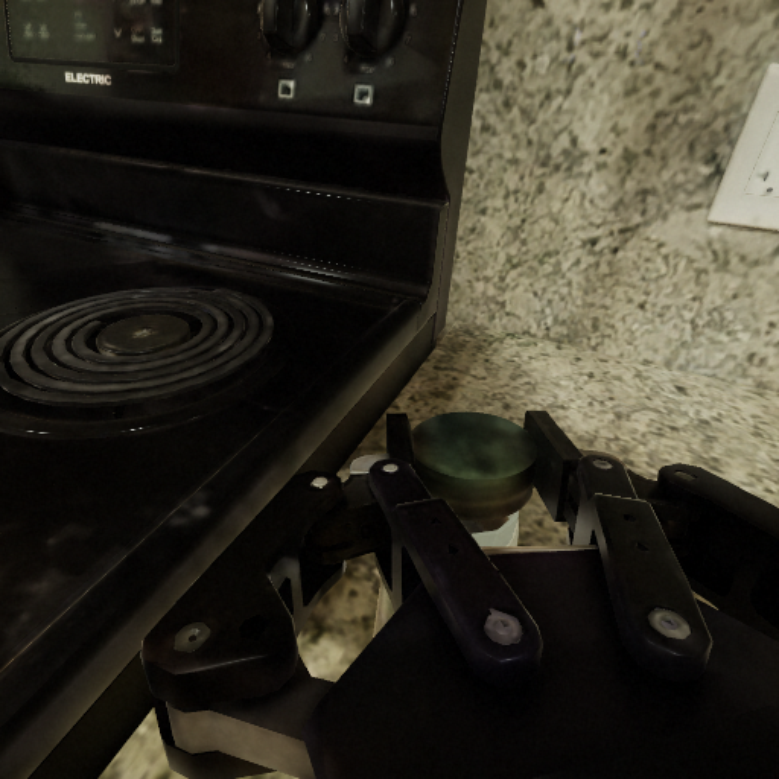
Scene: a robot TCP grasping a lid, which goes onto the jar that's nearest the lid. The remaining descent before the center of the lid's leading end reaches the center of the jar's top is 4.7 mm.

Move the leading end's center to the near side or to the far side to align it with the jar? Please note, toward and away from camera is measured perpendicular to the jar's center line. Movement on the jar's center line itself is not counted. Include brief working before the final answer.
Leading end at (468, 478), jar at (464, 492)
Gap along the axis ≈ 4.7 mm
Pushed straight on, it lands at (466, 488)
Its miss has a component of 4.2 px to the far side
Scale that way ≈ 1.98 px/mm
Offset = 4.2 / 1.98 = 2.1 mm
=> near side

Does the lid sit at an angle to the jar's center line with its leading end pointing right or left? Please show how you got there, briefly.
Leading end at (468, 478)
10 mm back along its center line: (469, 454)
If it were straight, that would be at (472, 457)
The difference has a component of 3.1 px left
At about 2.97 px/mm, that's 3.1 / 2.97 = 1.0 mm
Its top leans asin(1.0 / 10) = 6° that way, so its leading end points right
=> right

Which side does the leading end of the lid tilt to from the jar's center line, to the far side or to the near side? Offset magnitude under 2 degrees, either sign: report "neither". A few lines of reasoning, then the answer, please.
If it were straight, the lid would be seen about 47° from end-on
It's seen about 55° from end-on
Its top leans 55 - 47 = 8° to the far side, so its leading end points to the near side
=> near side
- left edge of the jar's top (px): (412, 479)
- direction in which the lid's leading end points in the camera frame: [0.01, 0.91, 0.41]
